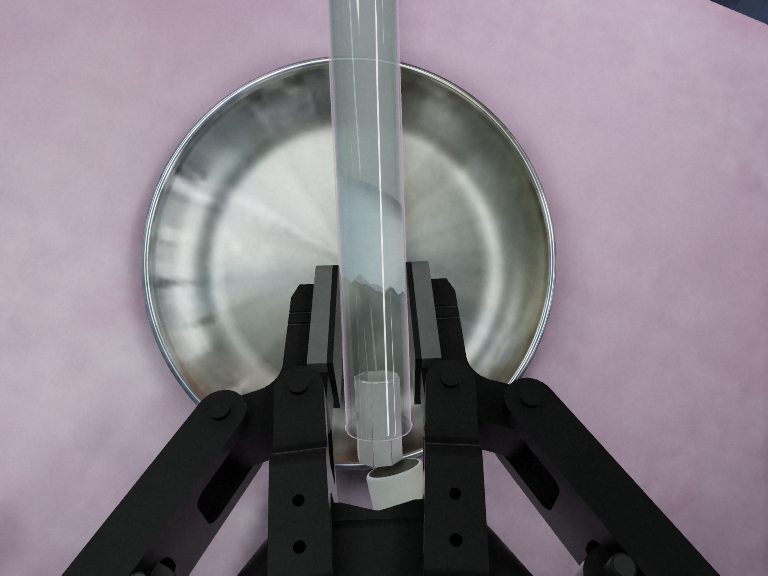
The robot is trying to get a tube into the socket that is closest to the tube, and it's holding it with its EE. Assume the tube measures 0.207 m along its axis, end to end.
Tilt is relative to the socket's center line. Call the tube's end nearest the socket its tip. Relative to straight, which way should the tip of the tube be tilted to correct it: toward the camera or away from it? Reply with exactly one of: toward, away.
toward
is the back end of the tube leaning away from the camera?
no
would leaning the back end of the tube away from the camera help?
yes
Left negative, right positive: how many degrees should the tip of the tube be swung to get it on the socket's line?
12°
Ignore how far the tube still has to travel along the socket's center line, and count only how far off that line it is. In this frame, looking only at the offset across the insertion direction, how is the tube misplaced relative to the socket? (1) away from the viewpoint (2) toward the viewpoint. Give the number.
1
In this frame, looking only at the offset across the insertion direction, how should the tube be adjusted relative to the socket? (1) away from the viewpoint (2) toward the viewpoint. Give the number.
2
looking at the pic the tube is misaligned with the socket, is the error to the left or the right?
to the left
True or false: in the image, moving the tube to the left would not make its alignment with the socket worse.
False
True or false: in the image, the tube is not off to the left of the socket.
False
